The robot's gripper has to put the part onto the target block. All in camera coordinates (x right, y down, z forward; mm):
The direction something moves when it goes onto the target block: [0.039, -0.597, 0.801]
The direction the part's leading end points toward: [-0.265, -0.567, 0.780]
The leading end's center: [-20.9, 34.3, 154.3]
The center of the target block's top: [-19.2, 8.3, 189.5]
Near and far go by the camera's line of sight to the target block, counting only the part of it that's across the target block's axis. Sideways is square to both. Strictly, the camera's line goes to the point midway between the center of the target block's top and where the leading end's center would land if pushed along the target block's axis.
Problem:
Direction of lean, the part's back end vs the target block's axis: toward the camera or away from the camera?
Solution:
Toward
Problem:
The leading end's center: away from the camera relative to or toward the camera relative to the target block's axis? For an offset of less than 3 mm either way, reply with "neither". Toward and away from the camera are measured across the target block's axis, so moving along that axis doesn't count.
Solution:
neither
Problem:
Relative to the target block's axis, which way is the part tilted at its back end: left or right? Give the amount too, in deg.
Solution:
Right, 17.1°
